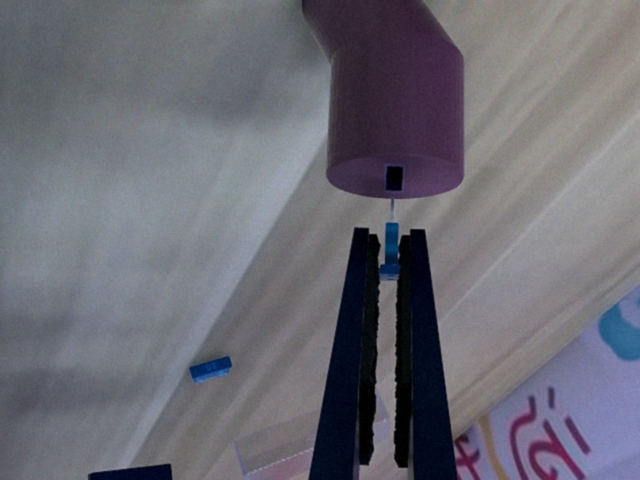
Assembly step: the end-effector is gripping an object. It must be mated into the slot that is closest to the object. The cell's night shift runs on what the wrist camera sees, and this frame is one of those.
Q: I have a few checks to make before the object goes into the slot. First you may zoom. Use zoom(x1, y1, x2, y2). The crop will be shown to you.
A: zoom(310, 130, 470, 290)
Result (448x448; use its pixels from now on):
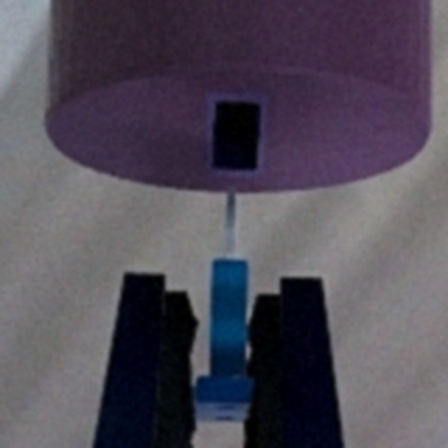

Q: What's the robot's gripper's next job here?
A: Tilt the object's tail end 5° toward the viewer, pivoting on its leading end. Move the object 5 mm toward the viewer. Then push it straight in.
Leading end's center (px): x=230, y=200
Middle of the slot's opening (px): x=235, y=137
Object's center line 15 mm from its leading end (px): x=226, y=368
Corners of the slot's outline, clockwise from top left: x=212, y=101, x=261, y=102, x=257, y=170, x=212, y=169
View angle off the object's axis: 79°
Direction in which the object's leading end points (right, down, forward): [0.04, -0.99, 0.14]

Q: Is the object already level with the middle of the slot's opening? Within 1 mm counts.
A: No
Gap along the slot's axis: 4 mm
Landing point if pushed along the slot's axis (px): x=231, y=153
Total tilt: 5°
